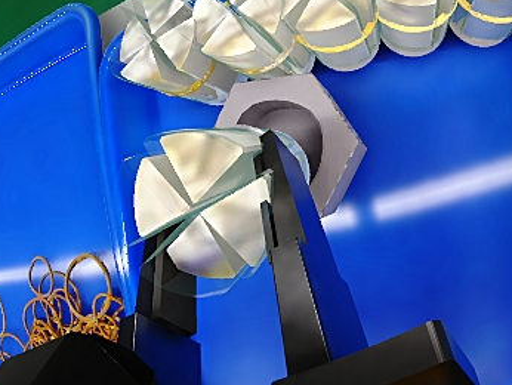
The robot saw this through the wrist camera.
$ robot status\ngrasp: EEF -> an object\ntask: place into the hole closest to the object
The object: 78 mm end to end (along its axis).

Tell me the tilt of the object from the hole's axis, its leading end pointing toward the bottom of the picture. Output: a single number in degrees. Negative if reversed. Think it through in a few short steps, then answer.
Leading end at (267, 173)
50 mm back along its center line: (222, 196)
If it were straight, that would be at (212, 169)
The difference has a component of 24.7 px toward the bottom of the picture
At about 3.32 px/mm, that's 24.7 / 3.32 = 7.4 mm
Its tail end leans asin(7.4 / 50) = 9° that way, so its leading end points toward the top of the picture
So: -9
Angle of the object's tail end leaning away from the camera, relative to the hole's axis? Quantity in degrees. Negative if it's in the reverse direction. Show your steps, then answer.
Leading end at (267, 173)
50 mm back along its center line: (222, 196)
If it were straight, that would be at (212, 169)
The difference has a component of 12.9 px nearer to the camera
At about 3.0 px/mm, that's 12.9 / 3.0 = 4.3 mm
Its tail end leans asin(4.3 / 50) = 5° that way, so its leading end points further from the camera
So: -5
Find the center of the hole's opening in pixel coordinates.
(275, 147)
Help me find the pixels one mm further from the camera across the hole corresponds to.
2.2
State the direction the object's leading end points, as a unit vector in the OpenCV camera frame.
[0.33, -0.14, 0.93]
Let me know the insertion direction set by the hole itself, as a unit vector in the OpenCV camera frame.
[0.39, 0.02, 0.92]
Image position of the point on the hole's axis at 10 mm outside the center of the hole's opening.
(267, 145)
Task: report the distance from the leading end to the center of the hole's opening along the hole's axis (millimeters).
8.1 mm
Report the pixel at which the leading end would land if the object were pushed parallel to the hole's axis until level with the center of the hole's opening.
(273, 173)
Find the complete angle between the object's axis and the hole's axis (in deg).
10°
